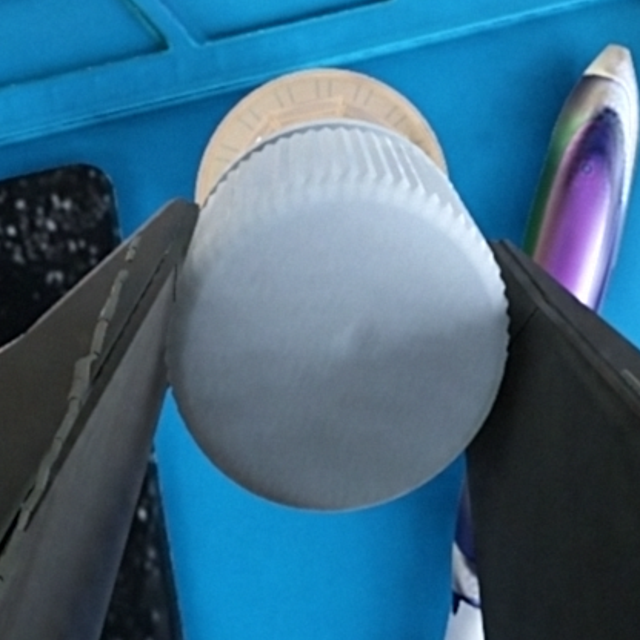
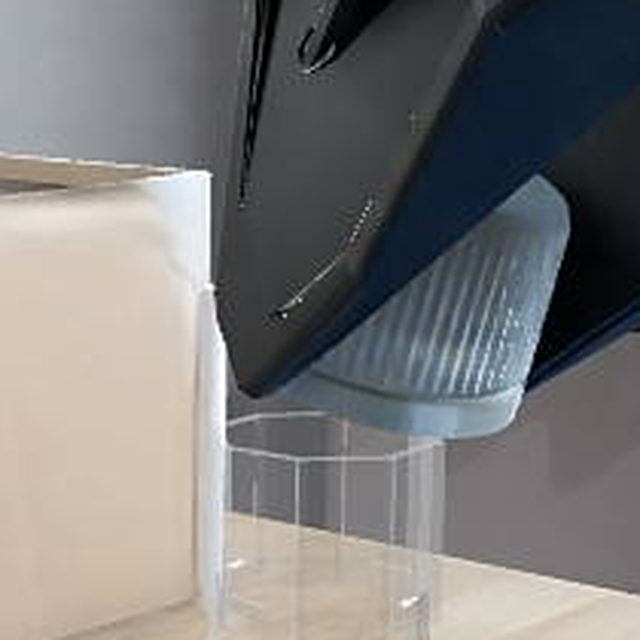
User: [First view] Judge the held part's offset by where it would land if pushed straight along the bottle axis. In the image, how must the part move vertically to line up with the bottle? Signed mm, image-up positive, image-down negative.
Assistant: +6.1 mm
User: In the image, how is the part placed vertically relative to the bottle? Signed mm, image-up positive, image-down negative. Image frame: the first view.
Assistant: -6.1 mm
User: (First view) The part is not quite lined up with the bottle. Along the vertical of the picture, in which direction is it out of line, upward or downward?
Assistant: Downward
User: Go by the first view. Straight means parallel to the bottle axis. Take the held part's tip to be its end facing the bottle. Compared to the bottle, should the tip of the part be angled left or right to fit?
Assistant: Right.
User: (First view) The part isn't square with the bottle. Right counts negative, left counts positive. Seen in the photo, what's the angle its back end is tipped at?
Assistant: -2°
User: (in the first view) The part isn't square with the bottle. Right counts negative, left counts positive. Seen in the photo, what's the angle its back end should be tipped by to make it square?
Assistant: 2°
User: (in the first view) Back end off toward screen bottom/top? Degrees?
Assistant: Toward screen bottom, 16°
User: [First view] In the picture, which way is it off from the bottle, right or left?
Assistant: right
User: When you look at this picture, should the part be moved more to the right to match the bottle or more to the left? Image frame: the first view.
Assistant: left
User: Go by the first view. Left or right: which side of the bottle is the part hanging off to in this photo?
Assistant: right
